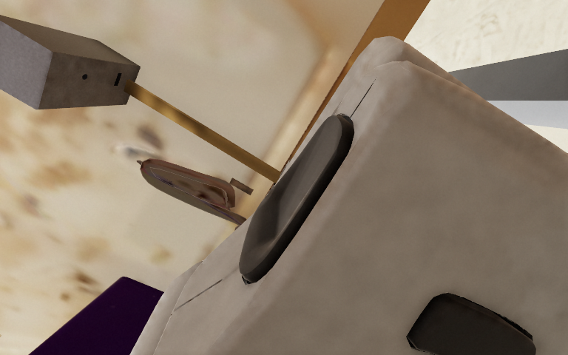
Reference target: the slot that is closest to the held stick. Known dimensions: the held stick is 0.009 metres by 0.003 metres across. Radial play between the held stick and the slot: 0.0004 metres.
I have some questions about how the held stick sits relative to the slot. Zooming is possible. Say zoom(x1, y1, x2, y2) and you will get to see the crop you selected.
zoom(80, 40, 180, 140)
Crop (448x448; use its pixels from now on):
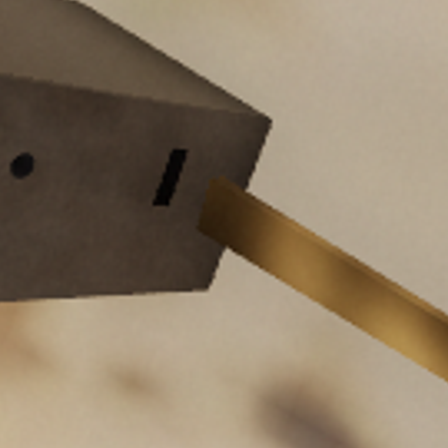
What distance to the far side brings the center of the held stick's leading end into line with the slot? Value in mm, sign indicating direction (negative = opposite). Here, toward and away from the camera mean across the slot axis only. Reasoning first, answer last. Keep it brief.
Leading end at x=210, y=203, slot at x=170, y=177
Gap along the axis ≈ 5.1 mm
Pushed straight in, it lands at x=180, y=185
Its miss has a component of 12.9 px to the far side
Scale that way ≈ 4.07 px/mm
Offset = 12.9 / 4.07 = 3.2 mm
So: -3.2
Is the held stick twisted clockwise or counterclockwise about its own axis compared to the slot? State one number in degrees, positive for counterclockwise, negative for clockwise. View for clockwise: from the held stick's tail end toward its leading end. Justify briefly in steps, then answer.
Across its leading end, its midline runs from x=202, y=228 to x=217, y=177
Matched to the slot, that would run from x=200, y=228 to x=219, y=177
So it's rolled about 7° counterclockwise
So: 7
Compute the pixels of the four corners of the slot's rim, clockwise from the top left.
x=172, y=148, x=188, y=150, x=168, y=206, x=152, y=205
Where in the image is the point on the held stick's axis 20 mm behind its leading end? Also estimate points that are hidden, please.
x=321, y=271
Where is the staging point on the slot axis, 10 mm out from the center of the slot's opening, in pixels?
x=228, y=212
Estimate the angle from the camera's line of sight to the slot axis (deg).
59
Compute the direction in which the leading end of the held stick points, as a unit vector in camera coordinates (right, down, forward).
[-0.85, -0.52, -0.08]
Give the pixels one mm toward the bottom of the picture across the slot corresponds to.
6.4
